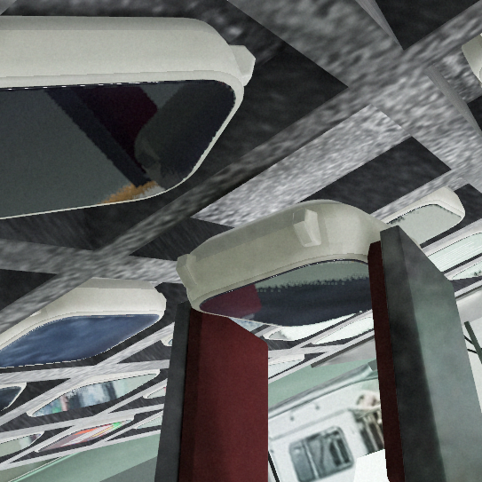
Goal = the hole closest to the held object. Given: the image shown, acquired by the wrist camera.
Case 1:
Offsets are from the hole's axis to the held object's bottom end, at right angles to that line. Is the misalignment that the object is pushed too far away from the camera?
No
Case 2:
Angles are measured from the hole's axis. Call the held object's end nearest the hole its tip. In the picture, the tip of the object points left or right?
right
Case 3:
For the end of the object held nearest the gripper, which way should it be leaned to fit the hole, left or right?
right
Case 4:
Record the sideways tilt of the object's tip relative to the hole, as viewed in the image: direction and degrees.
Right, 11°
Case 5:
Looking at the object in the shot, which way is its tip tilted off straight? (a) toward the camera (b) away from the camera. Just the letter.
b
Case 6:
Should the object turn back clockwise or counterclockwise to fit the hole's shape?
clockwise
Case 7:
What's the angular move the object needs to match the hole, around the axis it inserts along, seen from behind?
2 degrees clockwise
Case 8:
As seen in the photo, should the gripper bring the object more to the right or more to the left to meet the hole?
It should bring it more to the right.
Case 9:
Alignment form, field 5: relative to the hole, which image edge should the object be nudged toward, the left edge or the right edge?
Right edge
